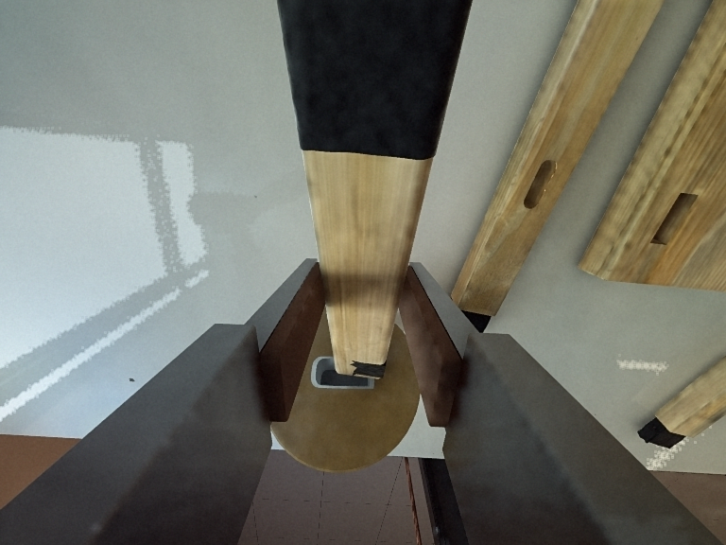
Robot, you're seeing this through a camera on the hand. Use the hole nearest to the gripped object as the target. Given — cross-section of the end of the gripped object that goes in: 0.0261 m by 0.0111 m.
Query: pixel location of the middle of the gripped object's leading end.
(359, 367)
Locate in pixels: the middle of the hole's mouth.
(342, 371)
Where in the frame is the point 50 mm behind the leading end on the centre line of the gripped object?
(361, 318)
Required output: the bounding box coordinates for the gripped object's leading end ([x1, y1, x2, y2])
[335, 356, 382, 379]
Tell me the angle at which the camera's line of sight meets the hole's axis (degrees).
14°
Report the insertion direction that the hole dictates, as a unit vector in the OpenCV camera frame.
[-0.03, 0.59, 0.80]
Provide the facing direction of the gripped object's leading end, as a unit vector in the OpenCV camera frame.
[-0.03, 0.68, 0.73]
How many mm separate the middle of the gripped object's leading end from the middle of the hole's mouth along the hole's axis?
Hard to tell from nearly end-on: probably 0 to 5 mm. A side view would help.
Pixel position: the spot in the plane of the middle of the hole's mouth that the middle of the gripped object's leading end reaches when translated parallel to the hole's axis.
(359, 369)
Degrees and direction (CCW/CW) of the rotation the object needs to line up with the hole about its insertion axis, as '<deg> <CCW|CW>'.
7 CCW
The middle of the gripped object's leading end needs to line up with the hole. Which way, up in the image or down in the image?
down
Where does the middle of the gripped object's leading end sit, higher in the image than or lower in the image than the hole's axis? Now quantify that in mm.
higher, 1.4 mm
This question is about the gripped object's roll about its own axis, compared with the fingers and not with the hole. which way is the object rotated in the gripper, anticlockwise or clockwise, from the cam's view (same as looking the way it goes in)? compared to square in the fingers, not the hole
clockwise
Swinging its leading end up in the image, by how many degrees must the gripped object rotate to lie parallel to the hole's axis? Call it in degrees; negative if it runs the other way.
6
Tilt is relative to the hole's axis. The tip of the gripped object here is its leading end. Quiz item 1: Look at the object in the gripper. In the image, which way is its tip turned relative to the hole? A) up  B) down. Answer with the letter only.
B
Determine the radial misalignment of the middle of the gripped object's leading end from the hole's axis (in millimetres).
9.2 mm
